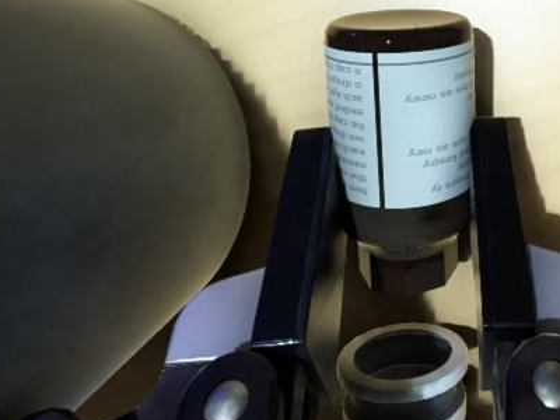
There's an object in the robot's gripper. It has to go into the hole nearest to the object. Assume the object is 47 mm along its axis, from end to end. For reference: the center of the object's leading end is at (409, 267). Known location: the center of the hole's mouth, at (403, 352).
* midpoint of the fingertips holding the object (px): (405, 153)
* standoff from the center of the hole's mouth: 17.0 mm
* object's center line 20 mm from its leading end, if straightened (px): (404, 160)

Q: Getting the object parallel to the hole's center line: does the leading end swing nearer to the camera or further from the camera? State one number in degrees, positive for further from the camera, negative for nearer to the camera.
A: -11

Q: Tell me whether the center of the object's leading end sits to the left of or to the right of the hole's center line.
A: right

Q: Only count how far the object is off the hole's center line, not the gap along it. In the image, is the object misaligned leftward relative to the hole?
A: No

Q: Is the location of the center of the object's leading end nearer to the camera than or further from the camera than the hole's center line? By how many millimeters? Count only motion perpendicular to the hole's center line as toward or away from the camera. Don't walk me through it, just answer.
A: 2.7 mm nearer

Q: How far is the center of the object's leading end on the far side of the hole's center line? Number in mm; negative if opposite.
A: -2.7

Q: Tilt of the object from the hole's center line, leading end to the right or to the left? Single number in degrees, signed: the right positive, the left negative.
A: 0
